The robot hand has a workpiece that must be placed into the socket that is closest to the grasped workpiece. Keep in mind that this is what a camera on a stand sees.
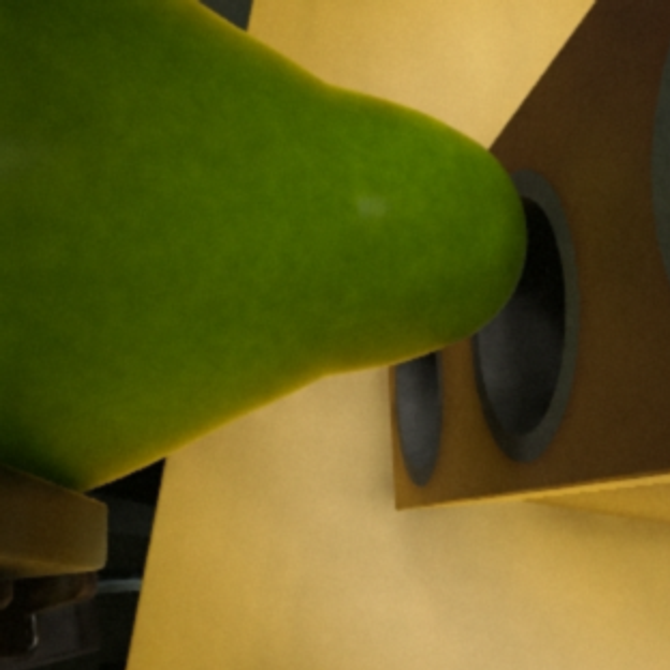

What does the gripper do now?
Shift the workpiece 11.1 mm down in the image and 7.5 mm farther from the camera. Then slide it straight in.
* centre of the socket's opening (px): (515, 316)
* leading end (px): (515, 242)
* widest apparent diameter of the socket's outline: 238 px
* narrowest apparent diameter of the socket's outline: 88 px
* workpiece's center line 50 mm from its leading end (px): (120, 224)
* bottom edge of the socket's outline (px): (512, 434)
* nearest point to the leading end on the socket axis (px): (495, 316)
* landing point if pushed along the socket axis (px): (536, 243)
